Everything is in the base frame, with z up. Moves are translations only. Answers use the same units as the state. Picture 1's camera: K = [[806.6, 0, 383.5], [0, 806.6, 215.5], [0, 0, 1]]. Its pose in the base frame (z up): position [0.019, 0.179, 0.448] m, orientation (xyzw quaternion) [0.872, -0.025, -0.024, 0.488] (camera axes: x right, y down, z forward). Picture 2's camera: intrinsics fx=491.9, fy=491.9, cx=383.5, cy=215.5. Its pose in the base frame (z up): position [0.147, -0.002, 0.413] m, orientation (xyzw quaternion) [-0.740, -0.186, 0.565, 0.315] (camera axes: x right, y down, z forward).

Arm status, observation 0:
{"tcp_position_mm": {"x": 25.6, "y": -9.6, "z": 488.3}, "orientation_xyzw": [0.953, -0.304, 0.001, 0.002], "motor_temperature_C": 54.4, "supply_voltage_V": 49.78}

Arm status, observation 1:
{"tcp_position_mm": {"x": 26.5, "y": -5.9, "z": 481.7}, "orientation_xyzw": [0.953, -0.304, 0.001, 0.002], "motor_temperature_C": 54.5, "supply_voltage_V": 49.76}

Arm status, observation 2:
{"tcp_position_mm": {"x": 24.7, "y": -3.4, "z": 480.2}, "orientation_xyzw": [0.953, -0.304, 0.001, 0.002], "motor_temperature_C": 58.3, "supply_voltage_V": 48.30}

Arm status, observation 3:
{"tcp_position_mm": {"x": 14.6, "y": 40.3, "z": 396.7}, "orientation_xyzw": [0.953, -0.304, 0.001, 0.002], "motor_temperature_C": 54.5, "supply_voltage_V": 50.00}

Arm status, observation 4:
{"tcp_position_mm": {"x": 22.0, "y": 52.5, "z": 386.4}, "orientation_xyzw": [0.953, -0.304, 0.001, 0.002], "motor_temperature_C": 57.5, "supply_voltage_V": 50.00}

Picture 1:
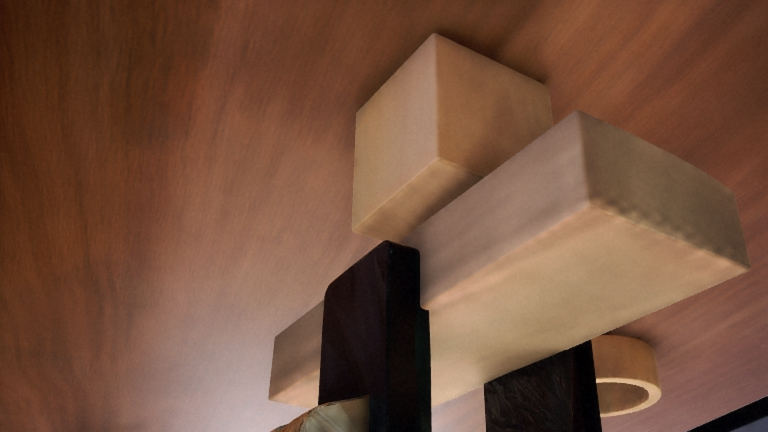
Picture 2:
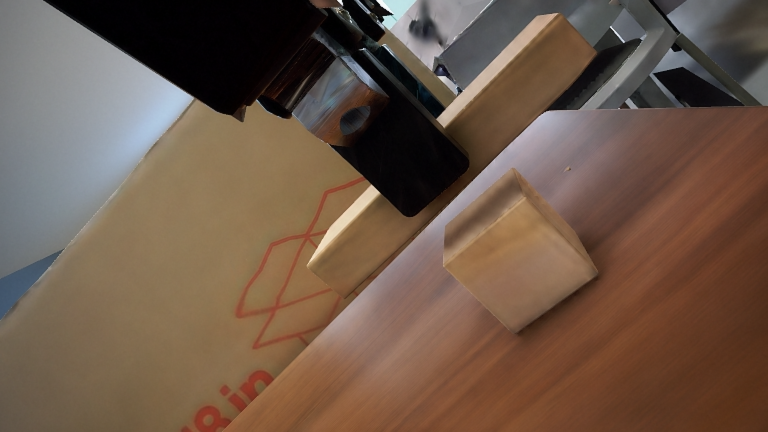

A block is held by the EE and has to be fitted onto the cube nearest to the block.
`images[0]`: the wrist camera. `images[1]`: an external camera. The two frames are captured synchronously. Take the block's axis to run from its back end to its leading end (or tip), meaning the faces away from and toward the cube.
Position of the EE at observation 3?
{"x": 14.6, "y": 40.3, "z": 396.7}

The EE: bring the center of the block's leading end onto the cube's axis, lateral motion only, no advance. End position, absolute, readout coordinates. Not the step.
{"x": 21.4, "y": 49.9, "z": 386.4}
